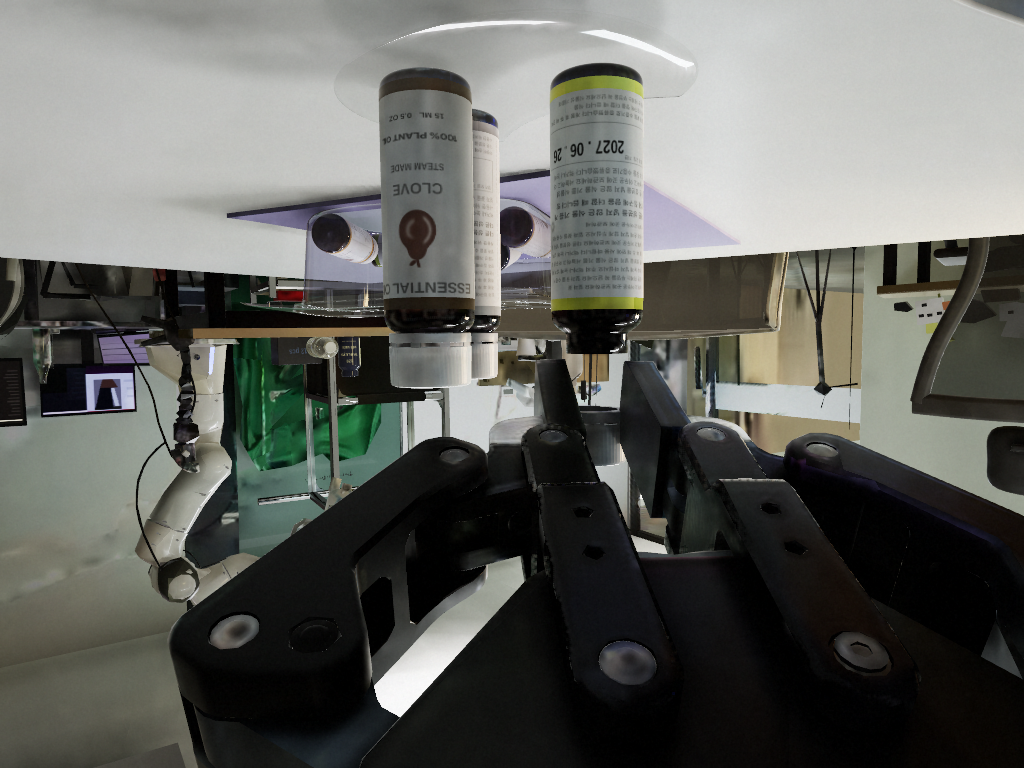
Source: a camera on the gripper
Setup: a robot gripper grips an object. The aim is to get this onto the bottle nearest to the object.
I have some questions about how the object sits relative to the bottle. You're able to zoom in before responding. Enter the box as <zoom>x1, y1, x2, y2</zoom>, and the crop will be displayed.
<zoom>480, 300, 650, 470</zoom>
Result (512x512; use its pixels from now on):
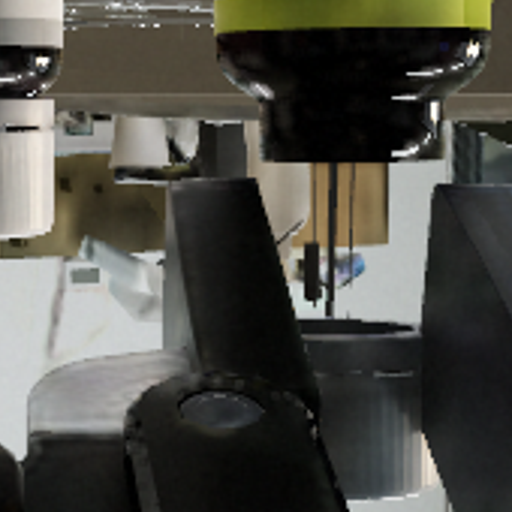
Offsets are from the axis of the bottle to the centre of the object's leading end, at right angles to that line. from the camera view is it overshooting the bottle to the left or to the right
to the left
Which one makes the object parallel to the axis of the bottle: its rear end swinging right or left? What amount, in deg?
1° right
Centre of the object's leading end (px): [321, 326]
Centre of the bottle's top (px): [352, 160]
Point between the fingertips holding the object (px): [335, 293]
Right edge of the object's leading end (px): [445, 328]
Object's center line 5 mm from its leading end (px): [320, 383]
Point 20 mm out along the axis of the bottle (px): [352, 388]
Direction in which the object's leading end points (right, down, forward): [0.01, -1.00, -0.05]
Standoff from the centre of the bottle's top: 14.6 mm
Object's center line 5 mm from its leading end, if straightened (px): [321, 383]
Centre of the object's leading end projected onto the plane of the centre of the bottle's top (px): [320, 160]
